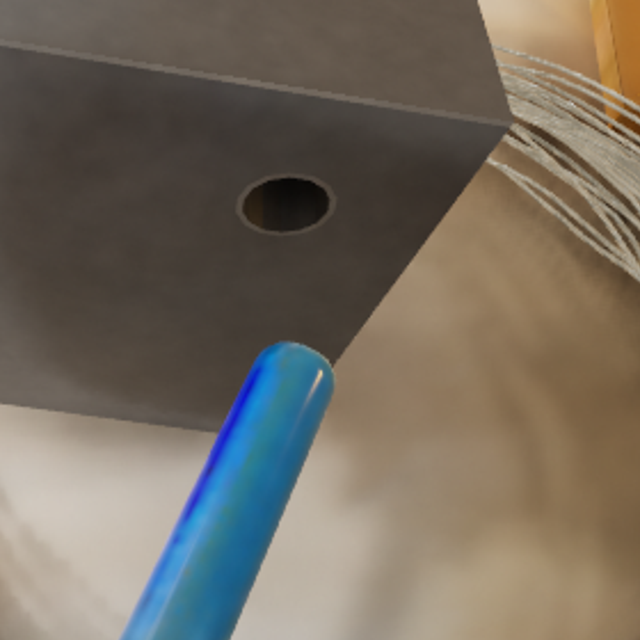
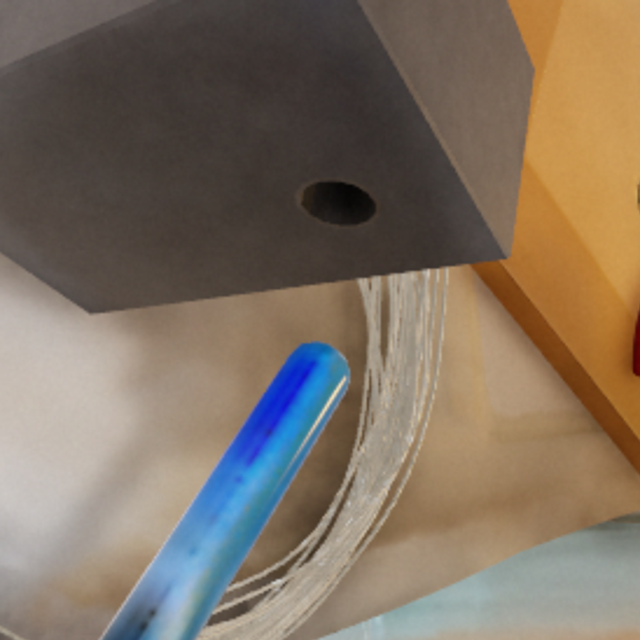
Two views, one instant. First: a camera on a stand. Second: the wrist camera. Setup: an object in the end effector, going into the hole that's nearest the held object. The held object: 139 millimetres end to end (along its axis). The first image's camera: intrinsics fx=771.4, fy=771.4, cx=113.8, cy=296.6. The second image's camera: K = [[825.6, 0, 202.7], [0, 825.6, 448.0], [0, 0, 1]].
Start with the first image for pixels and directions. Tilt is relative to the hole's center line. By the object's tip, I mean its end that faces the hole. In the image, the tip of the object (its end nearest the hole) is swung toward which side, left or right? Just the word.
right
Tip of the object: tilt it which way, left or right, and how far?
24° to the left
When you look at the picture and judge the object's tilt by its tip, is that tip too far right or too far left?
The tip is too far right.
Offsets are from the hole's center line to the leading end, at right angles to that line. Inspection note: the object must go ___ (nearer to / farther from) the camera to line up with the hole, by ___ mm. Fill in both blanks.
Farther from, 2.9 mm
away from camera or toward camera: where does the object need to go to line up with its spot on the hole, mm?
away from camera, 2.9 mm
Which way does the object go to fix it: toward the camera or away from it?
Away from the camera, 2.9 mm.
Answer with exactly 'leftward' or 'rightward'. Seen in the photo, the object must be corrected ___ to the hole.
leftward
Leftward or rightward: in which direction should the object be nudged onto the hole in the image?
Leftward
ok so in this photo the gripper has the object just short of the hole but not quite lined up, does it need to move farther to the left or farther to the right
farther to the left
